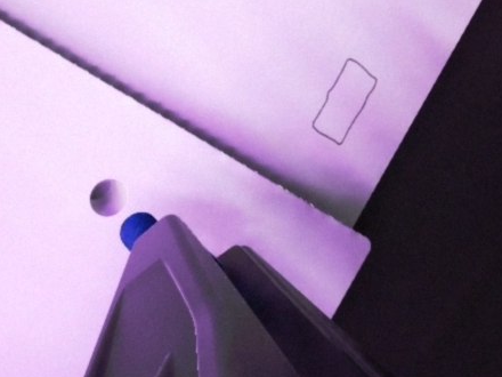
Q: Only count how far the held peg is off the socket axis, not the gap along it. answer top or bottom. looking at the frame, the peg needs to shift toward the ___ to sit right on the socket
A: bottom

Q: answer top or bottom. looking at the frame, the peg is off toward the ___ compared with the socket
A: top

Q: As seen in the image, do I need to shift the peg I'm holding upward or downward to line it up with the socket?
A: downward

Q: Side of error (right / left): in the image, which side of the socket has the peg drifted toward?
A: Left

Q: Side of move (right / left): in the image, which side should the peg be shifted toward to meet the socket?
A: Right

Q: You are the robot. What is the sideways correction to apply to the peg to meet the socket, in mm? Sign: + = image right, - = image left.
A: +1 mm
